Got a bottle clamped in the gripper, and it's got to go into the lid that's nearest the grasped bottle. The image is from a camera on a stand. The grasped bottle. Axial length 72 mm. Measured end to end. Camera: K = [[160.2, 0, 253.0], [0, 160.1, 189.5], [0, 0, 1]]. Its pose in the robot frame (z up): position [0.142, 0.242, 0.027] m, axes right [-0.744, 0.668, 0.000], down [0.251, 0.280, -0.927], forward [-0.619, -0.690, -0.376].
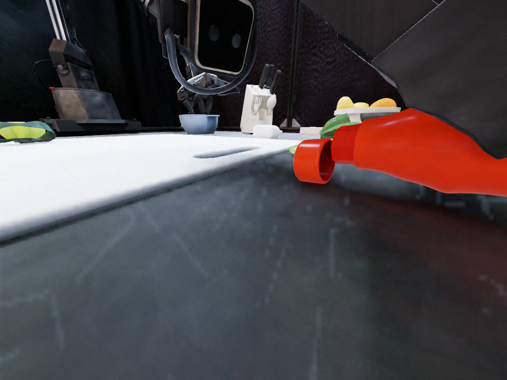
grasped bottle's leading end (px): (339, 145)
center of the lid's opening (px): (327, 161)
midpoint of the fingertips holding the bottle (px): (498, 149)
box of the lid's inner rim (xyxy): [319, 141, 335, 180]
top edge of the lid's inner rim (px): (329, 141)
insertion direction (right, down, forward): [-0.70, -0.15, 0.70]
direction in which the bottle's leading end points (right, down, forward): [-0.65, -0.19, 0.73]
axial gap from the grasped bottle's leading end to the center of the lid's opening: 3 mm
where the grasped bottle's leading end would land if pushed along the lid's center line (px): (331, 145)
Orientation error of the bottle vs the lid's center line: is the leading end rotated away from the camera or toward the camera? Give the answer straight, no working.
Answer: away
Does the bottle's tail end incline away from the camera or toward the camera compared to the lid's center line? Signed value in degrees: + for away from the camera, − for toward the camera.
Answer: -4
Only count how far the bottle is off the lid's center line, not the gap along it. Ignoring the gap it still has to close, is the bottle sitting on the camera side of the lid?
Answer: No
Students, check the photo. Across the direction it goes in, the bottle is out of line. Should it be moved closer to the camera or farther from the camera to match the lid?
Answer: Closer
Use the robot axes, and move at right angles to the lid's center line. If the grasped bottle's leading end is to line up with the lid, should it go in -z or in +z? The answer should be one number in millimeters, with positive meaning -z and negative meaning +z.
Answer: 7
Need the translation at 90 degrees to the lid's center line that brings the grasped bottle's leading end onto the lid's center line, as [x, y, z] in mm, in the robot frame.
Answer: [3.7, 1.0, -6.6]
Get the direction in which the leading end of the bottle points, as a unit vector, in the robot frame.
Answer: [-0.02, -0.99, -0.10]
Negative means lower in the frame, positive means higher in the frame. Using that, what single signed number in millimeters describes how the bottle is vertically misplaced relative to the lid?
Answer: +7 mm
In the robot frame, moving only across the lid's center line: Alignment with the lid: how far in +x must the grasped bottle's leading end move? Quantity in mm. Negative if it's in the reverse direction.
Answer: 4
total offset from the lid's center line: 8 mm
